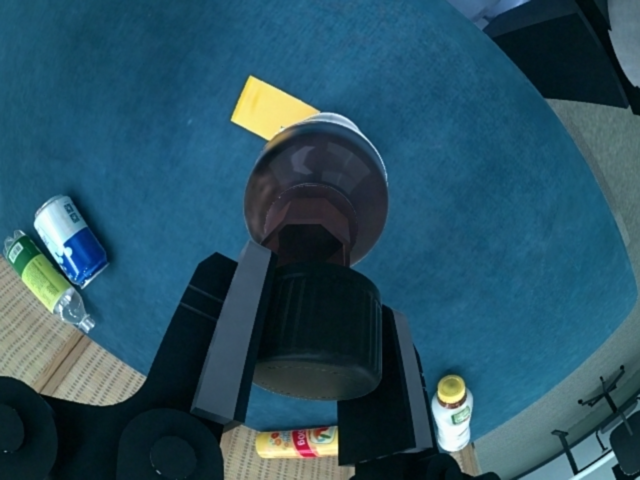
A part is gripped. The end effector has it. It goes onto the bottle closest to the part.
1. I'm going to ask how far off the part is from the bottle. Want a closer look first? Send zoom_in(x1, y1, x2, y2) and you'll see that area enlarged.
zoom_in(240, 200, 480, 440)
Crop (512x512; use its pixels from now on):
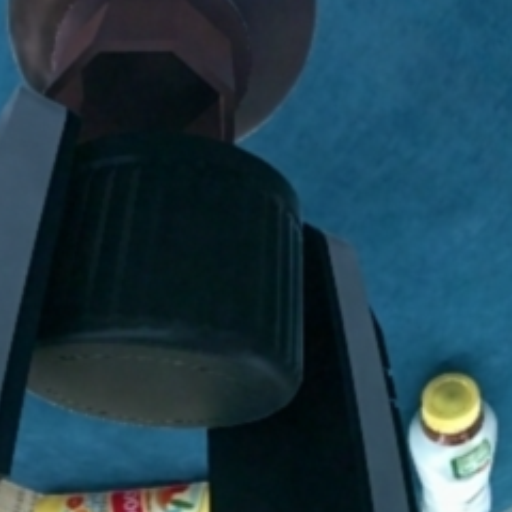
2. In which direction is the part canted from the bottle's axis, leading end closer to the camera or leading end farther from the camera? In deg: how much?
18° closer
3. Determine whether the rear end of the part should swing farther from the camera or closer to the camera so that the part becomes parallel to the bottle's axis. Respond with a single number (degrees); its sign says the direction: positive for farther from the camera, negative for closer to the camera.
-18
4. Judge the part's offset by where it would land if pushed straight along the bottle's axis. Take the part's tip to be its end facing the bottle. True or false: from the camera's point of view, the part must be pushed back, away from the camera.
False
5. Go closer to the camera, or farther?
Closer.
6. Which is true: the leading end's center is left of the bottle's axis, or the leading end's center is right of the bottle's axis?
right
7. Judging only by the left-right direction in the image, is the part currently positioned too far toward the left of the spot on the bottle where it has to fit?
No
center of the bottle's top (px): [139, 128]
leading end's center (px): [166, 222]
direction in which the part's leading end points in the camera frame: [0.10, -0.70, 0.71]
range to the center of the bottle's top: 7.6 cm
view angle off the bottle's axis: 31°
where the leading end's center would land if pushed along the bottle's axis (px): [172, 160]
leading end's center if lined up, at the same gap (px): [127, 187]
